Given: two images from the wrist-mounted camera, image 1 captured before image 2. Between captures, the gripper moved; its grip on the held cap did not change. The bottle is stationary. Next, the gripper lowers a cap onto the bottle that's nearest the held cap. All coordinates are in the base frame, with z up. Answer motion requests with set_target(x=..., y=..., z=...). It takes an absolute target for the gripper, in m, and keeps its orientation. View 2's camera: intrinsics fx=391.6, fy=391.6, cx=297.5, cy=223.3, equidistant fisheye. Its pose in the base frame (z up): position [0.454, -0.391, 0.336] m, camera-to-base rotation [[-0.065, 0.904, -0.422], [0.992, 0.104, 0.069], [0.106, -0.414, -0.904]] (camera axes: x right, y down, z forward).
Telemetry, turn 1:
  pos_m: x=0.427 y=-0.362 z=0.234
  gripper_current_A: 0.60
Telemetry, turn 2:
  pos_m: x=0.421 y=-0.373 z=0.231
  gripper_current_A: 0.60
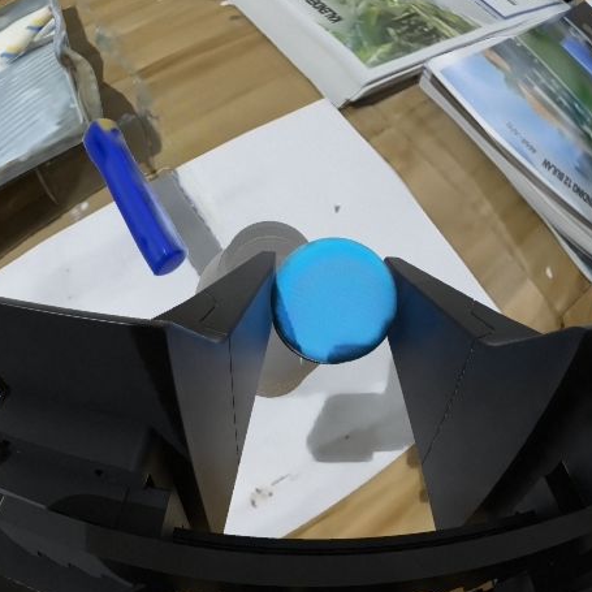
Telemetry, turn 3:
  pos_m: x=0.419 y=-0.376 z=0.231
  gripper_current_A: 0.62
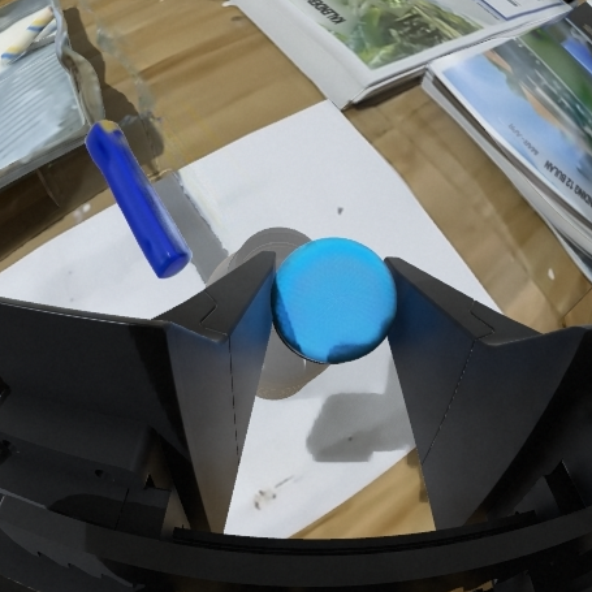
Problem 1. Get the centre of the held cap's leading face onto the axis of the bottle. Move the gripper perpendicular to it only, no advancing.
set_target(x=0.408, y=-0.390, z=0.231)
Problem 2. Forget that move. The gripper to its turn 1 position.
set_target(x=0.427, y=-0.362, z=0.234)
